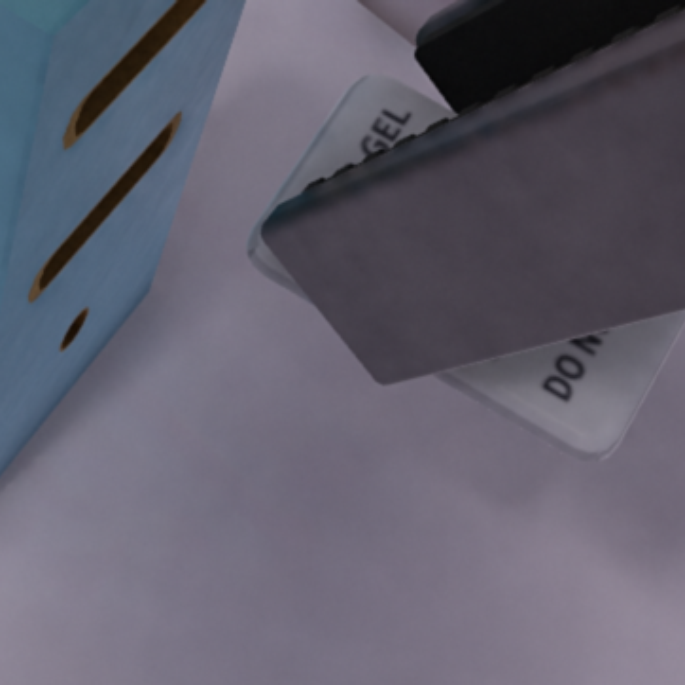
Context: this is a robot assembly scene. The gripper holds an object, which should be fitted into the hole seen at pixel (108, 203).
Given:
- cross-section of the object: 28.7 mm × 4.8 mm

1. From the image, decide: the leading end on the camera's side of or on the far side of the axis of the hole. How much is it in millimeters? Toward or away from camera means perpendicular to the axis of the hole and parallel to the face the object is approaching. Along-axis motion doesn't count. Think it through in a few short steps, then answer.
Leading end at (299, 157), hole at (108, 203)
Gap along the axis ≈ 17.7 mm
Pushed straight in, it lands at (164, 76)
Its miss has a component of 15.4 px towards the camera
Scale that way ≈ 2.02 px/mm
Offset = 15.4 / 2.02 = 7.6 mm
Final answer: camera's side, 7.6 mm
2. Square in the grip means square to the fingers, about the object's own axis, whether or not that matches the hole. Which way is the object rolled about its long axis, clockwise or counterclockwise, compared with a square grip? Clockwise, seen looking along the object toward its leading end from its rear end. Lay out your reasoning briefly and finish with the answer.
Across its leading end, its midline runs from (238, 247) to (358, 71)
Square in the fingers, that would run from (244, 228) to (350, 92)
So it's rolled about 17° counterclockwise
Final answer: counterclockwise
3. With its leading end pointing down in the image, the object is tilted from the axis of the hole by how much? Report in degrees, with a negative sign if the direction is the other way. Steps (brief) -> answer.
Leading end at (299, 157)
30 mm back along its center line: (537, 295)
If it were straight, that would be at (535, 298)
The difference has a component of 3.2 px up in the image
At about 9.38 px/mm, that's 3.2 / 9.38 = 0.3 mm
Its rear end leans asin(0.3 / 30) = 1° that way, so its leading end points down in the image
Final answer: 1
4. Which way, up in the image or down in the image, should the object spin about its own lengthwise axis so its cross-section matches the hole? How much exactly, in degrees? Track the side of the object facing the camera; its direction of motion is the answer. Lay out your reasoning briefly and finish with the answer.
Across its leading end, its midline runs from (238, 247) to (358, 71)
Matched to the hole, that would run from (243, 229) to (350, 91)
So it's rolled about 16° down in the image
Final answer: up, 16°
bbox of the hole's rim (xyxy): [38, 122, 172, 289]
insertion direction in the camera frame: [-0.84, -0.53, 0.11]
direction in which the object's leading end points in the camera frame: [-0.85, -0.52, 0.11]
